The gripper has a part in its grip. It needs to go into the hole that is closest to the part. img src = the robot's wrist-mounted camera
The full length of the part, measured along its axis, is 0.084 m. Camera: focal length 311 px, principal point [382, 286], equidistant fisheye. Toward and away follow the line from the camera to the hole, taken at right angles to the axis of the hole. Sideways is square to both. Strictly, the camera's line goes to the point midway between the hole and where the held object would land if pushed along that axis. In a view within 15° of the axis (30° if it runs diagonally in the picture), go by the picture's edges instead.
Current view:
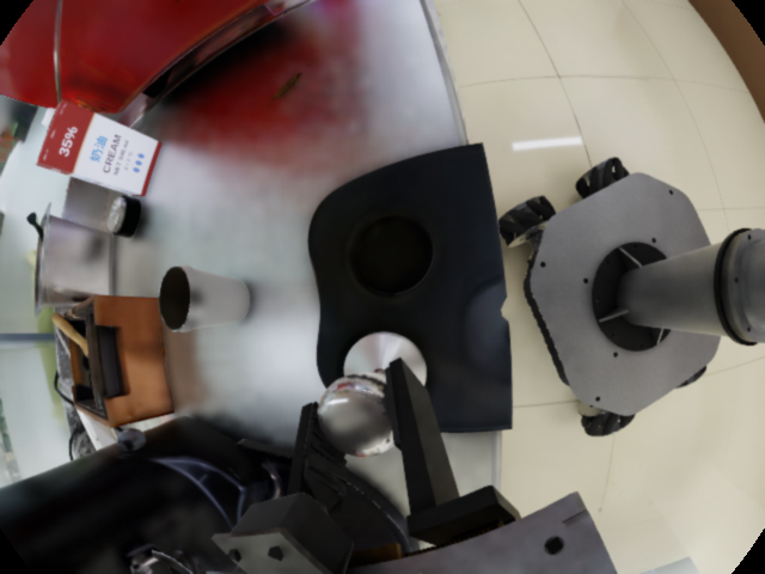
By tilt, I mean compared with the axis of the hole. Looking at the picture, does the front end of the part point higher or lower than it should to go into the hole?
higher
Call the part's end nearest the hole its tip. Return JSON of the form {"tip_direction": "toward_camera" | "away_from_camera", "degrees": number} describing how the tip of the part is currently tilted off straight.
{"tip_direction": "away_from_camera", "degrees": 5}
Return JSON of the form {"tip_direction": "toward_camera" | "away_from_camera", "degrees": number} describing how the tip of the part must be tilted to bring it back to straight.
{"tip_direction": "toward_camera", "degrees": 5}
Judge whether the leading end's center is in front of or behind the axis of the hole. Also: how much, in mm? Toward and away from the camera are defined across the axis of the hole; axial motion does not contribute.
In front, 10.4 mm
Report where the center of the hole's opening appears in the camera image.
[377, 374]
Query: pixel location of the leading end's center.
[385, 371]
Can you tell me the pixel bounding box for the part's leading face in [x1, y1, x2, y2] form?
[346, 331, 426, 408]
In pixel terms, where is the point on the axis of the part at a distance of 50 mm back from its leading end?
[370, 398]
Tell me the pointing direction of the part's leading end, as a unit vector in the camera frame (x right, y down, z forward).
[0.17, -0.04, 0.98]
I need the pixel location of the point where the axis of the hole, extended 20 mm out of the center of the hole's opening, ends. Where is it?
[366, 380]
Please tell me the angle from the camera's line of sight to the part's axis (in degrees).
20°
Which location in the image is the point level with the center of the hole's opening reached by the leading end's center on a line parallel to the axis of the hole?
[389, 369]
